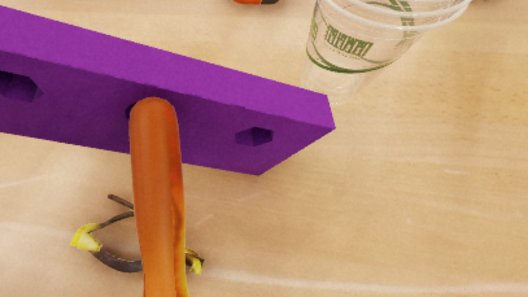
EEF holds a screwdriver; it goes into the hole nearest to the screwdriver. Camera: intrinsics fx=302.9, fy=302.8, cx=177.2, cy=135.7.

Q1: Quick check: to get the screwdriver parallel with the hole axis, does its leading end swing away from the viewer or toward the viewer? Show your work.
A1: If it were straight, the screwdriver would be seen about 54° from end-on
It's seen about 71° from end-on
Its rear end leans 71 - 54 = 17° away from the viewer, so its leading end points toward the viewer
=> away

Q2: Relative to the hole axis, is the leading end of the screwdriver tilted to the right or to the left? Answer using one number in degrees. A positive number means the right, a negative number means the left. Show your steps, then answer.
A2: Leading end at [152, 99]
50 mm back along its center line: [157, 196]
If it were straight, that would be at [144, 191]
The difference has a component of 14.3 px to the right
At about 2.15 px/mm, that's 14.3 / 2.15 = 6.7 mm
Its rear end leans asin(6.7 / 50) = 8° that way, so its leading end points to the left
=> -8

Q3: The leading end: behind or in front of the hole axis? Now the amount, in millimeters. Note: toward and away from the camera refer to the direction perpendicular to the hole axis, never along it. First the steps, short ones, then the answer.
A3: Leading end at [152, 99], hole at [148, 115]
Gap along the axis ≈ 1.9 mm
Pushed straight in, it lands at [152, 96]
Its miss has a component of 19.0 px toward the viewer
Scale that way ≈ 1.02 px/mm
Offset = 19.0 / 1.02 = 18.6 mm
=> in front, 18.6 mm
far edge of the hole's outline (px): [147, 127]
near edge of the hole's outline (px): [149, 101]
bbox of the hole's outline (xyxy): [124, 101, 172, 127]
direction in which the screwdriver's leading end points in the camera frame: [-0.07, -0.98, 0.21]
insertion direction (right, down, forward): [0.03, -0.87, 0.49]
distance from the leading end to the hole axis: 18.6 mm
